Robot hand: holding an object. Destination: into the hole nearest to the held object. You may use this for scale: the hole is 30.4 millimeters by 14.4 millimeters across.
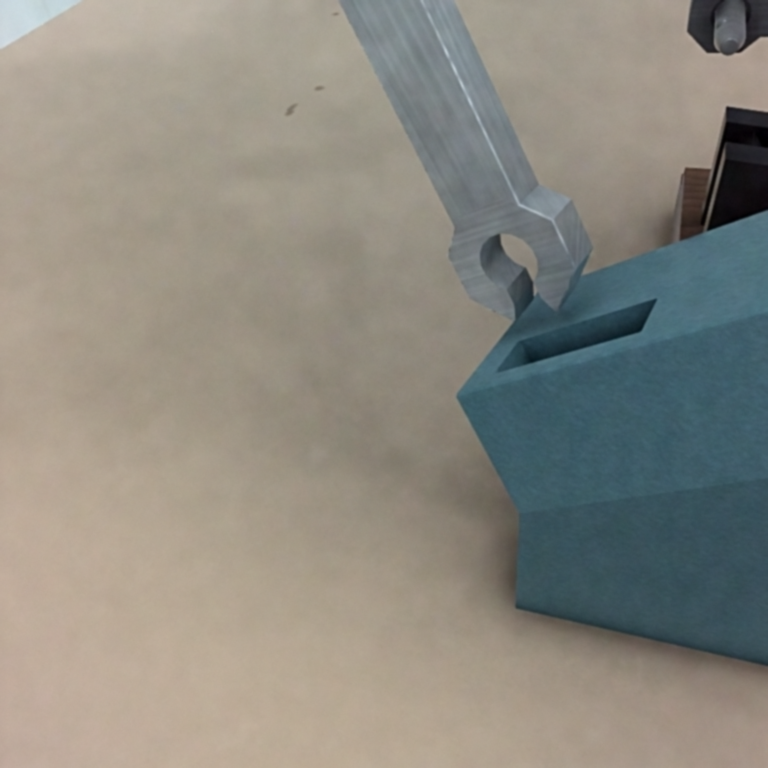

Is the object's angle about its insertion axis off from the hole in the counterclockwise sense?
No.
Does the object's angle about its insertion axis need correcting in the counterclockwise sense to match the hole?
Yes.
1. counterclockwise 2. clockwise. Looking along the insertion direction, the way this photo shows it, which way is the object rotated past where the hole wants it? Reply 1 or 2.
2
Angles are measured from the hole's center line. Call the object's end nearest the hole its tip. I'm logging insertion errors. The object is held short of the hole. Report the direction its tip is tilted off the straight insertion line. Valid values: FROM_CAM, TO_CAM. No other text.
FROM_CAM
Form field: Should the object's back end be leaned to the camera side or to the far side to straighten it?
The back end should be leaned 4° to the far side.
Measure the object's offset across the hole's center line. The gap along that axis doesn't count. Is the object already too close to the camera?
No
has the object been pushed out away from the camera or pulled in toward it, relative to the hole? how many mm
pushed out away from the camera, 15.9 mm
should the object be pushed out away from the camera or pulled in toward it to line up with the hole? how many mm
pulled in toward the camera, 15.9 mm
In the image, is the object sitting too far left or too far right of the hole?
Left
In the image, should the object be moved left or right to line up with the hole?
Right
